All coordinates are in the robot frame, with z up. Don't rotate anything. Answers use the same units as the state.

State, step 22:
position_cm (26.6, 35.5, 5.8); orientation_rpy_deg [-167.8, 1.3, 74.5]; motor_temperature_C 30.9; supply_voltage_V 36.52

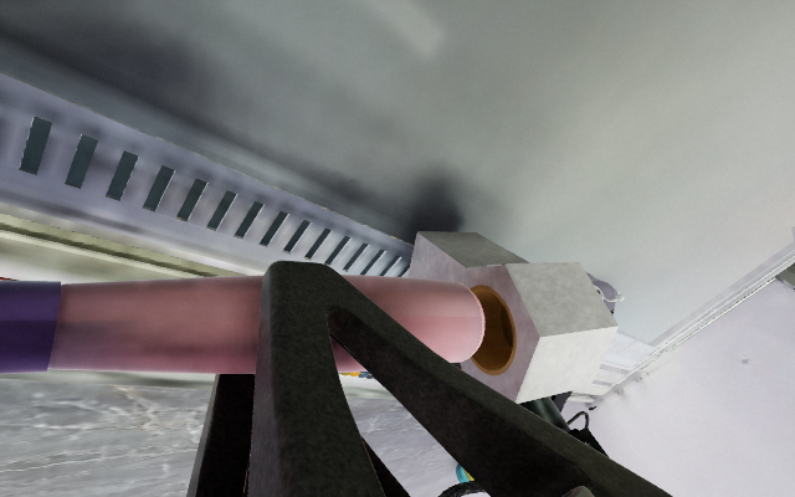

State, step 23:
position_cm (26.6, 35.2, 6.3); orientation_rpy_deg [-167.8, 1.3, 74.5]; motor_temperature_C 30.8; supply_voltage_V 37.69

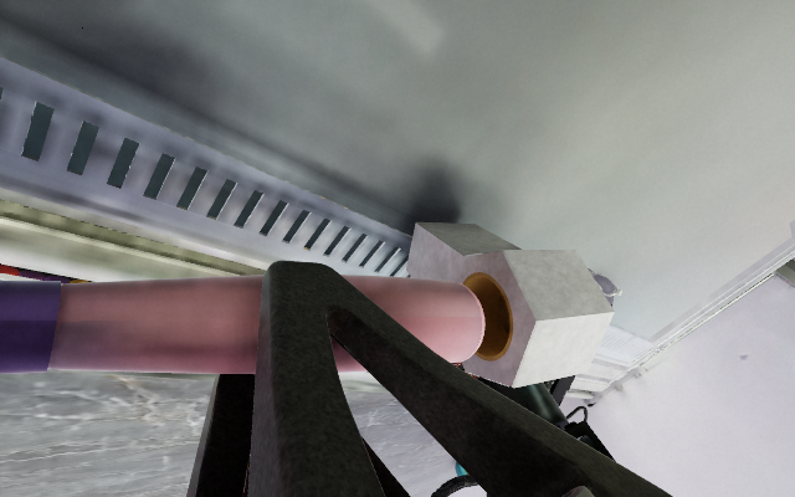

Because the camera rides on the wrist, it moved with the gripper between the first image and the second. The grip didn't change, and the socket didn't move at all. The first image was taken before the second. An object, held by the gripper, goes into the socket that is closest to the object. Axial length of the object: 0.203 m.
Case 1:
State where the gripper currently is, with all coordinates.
(26.6, 35.2, 6.3)
